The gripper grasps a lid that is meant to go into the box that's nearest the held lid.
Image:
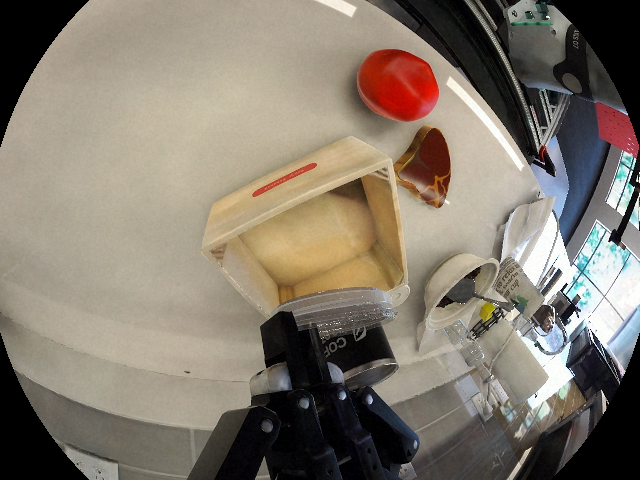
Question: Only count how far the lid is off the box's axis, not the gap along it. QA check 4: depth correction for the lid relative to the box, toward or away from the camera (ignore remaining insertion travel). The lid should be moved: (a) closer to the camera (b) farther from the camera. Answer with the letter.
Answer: b
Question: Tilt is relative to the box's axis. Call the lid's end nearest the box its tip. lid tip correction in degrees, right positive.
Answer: -11.4
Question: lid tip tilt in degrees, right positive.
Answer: 11.4
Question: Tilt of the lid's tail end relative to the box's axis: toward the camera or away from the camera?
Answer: away
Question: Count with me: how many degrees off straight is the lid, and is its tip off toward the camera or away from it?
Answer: 22.8 degrees, toward the camera.
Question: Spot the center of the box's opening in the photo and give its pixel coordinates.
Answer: (327, 271)
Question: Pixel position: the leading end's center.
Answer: (329, 304)
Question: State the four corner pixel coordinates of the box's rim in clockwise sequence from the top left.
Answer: (208, 249), (386, 165), (404, 282), (289, 335)
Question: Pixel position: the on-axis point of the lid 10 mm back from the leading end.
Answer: (332, 319)
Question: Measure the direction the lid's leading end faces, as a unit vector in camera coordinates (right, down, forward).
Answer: [-0.15, -0.86, 0.48]
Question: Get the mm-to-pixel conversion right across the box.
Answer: 1.3
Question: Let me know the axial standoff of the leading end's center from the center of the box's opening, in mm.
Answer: 34.2 mm
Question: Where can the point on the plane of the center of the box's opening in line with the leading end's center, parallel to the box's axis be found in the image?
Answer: (316, 269)
